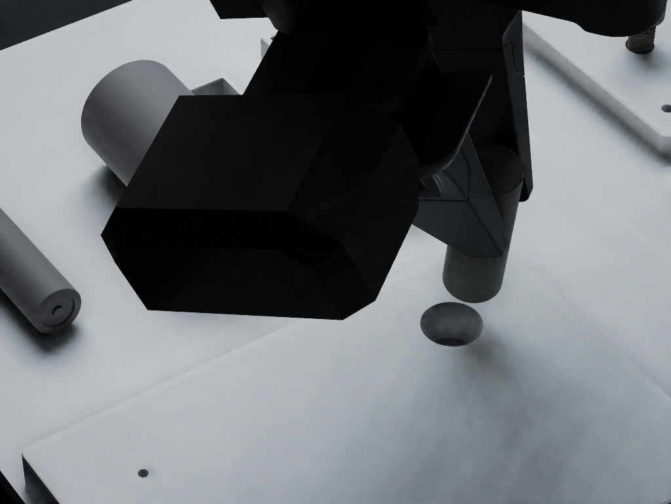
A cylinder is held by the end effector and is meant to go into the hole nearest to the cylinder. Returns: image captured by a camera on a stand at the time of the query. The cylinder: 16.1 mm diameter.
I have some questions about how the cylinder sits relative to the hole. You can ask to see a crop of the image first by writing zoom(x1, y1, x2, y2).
zoom(300, 60, 630, 390)
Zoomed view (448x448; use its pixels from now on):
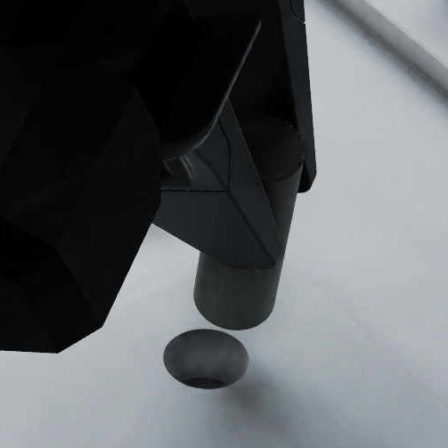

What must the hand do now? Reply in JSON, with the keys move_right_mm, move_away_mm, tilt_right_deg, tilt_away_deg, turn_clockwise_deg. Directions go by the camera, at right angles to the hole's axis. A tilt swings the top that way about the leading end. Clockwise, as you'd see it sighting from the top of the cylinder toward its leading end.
{"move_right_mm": -4.7, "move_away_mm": -5.0, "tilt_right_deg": -4, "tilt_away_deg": 12, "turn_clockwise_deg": 0}

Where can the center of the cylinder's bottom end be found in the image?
(233, 297)

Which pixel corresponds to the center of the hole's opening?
(206, 358)

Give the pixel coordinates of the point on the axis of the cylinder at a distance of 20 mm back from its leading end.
(244, 238)

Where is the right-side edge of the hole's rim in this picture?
(248, 361)

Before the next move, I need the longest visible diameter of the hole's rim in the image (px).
85 px

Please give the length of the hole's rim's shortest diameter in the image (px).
59 px

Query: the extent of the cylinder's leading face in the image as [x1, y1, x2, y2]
[193, 264, 274, 331]

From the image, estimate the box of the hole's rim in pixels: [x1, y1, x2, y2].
[163, 329, 248, 388]

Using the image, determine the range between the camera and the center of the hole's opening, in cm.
60.1 cm

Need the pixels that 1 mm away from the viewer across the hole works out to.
3.5

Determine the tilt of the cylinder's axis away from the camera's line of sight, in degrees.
35°

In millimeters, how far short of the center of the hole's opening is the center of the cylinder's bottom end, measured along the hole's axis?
12.2 mm

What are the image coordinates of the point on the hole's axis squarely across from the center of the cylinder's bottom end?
(208, 313)

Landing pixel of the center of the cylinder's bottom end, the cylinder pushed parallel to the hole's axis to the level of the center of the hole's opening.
(230, 342)
